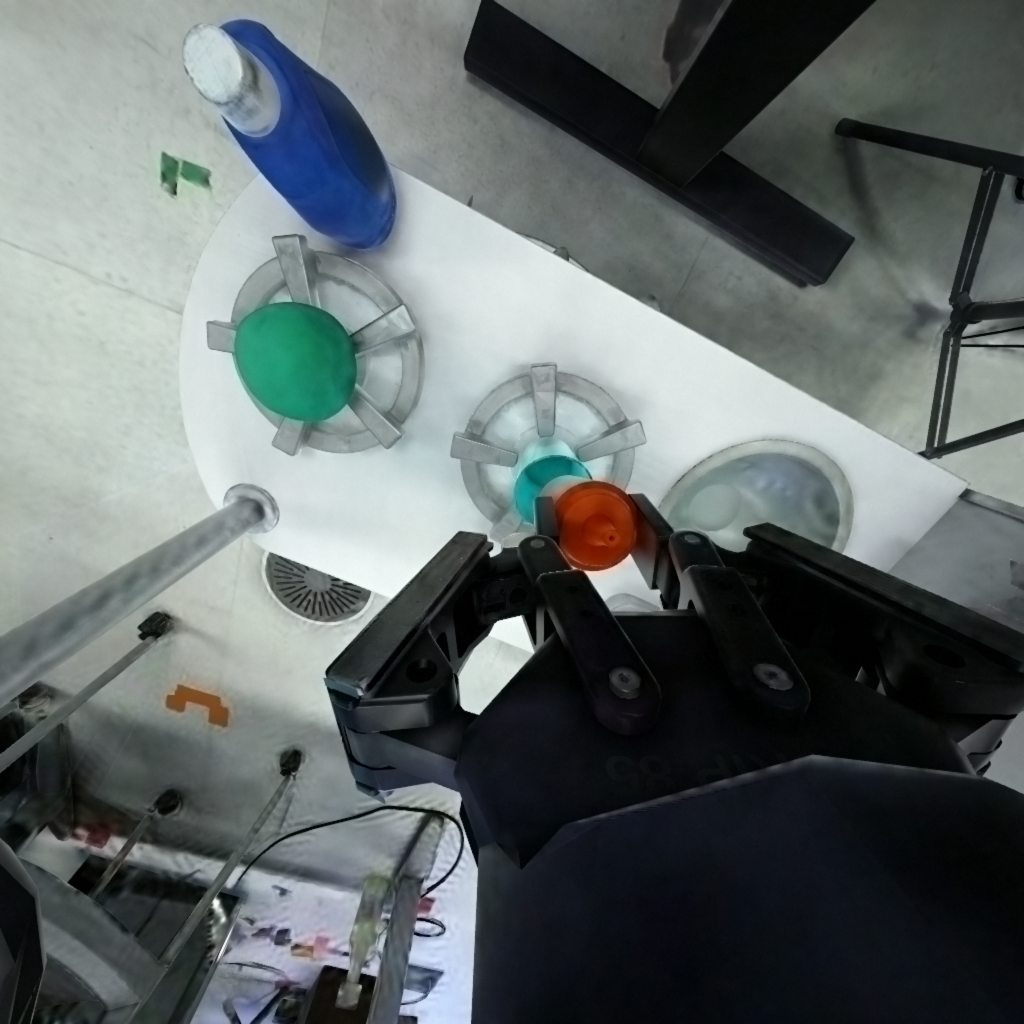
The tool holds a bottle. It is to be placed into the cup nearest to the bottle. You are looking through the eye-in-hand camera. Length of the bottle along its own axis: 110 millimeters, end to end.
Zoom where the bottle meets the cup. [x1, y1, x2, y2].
[350, 350, 690, 690]
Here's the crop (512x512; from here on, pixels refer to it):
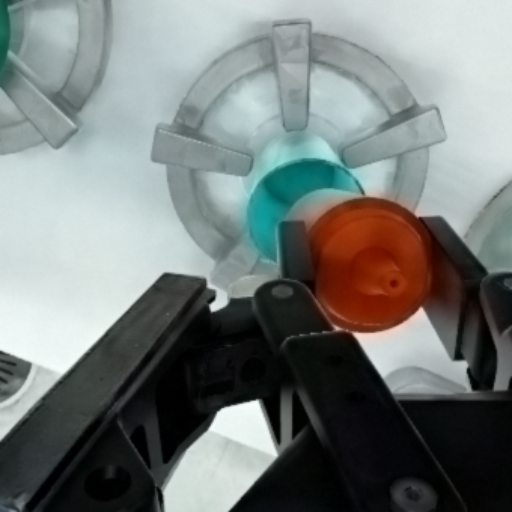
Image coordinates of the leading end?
(327, 233)
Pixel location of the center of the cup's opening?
(307, 218)
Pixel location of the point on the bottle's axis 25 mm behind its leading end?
(334, 244)
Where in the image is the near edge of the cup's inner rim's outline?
(293, 163)
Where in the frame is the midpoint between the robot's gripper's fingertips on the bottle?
(356, 249)
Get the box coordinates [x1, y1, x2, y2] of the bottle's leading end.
[283, 188, 372, 276]
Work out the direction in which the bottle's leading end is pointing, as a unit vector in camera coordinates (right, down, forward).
[0.04, -0.17, 0.98]
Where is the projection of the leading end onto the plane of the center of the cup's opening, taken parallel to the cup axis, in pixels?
(326, 228)
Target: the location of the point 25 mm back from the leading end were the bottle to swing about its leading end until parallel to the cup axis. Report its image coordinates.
(335, 260)
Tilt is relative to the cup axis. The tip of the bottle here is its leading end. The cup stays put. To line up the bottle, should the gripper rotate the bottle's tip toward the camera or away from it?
Rotate the tip 13.1° toward the camera.
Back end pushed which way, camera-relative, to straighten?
Away from the camera.
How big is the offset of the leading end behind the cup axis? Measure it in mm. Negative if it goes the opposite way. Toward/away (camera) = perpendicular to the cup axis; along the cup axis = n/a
6.4
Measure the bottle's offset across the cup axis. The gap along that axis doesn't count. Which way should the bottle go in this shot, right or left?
It should go left.
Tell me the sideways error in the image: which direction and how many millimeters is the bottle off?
Right, 6.2 mm
